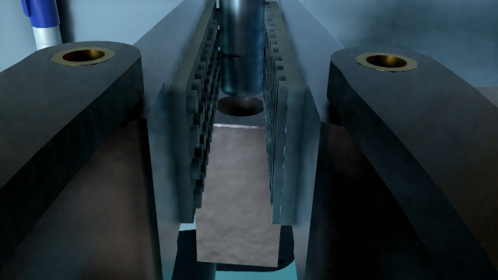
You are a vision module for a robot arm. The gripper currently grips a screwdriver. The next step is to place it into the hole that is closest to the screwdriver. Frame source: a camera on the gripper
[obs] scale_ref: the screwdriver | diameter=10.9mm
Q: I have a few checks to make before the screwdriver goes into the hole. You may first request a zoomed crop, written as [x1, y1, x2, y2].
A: [190, 10, 350, 170]
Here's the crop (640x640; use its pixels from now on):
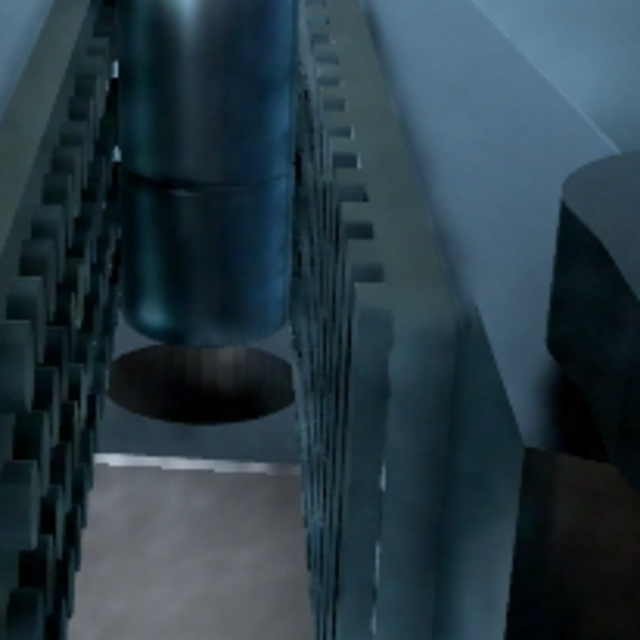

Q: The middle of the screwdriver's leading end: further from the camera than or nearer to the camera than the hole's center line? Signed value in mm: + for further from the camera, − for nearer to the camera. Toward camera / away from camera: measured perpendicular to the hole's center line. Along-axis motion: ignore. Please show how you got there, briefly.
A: Leading end at (205, 316), hole at (201, 380)
Gap along the axis ≈ 6.0 mm
Pushed straight in, it lands at (203, 400)
Its miss has a component of 19.8 px nearer to the camera
Scale that way ≈ 6.18 px/mm
Offset = 19.8 / 6.18 = 3.2 mm
=> -3.2

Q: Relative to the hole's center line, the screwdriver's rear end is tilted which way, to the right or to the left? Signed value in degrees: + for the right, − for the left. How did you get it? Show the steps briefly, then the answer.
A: Leading end at (205, 316)
10 mm back along its center line: (206, 166)
If it were straight, that would be at (208, 166)
The difference has a component of 1.6 px to the left
At about 16.09 px/mm, that's 1.6 / 16.09 = 0.1 mm
Its rear end leans asin(0.1 / 10) = 1° that way, so its leading end points to the right
=> -1
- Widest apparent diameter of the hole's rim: 203 px
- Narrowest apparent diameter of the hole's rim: 83 px
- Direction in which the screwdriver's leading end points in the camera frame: [-0.02, 0.87, 0.49]
